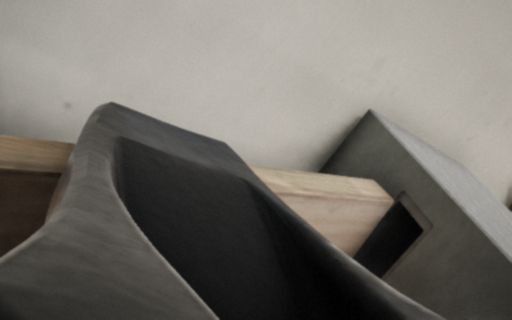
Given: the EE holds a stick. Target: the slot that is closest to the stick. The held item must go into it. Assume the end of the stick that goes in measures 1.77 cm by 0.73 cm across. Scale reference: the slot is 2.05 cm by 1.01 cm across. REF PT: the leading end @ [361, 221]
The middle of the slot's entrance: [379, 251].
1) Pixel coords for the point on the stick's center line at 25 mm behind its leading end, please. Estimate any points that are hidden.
[281, 218]
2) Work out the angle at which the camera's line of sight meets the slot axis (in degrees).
43
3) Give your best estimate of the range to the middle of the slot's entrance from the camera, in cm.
13.1 cm
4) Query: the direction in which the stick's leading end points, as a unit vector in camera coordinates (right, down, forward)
[0.72, 0.09, 0.69]
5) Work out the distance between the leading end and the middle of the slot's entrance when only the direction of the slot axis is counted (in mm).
2
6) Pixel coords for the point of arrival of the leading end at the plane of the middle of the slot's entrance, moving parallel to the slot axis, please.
[367, 224]
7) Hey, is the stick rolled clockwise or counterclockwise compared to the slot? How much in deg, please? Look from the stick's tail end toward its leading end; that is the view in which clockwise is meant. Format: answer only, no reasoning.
1° counterclockwise
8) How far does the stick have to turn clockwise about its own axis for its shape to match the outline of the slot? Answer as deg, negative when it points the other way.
1
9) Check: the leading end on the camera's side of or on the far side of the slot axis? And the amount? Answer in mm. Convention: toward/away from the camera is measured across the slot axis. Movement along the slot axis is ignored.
6 mm to the far side
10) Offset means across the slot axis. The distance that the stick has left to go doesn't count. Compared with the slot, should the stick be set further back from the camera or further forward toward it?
Further forward
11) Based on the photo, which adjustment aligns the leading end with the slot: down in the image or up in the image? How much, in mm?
4 mm down
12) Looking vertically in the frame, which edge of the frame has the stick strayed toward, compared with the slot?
The top edge
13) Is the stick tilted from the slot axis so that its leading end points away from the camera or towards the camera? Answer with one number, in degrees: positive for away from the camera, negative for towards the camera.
12
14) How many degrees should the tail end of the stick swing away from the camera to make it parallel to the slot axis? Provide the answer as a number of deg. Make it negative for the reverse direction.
12
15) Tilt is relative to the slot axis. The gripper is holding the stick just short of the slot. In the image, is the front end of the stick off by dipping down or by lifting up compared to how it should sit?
up
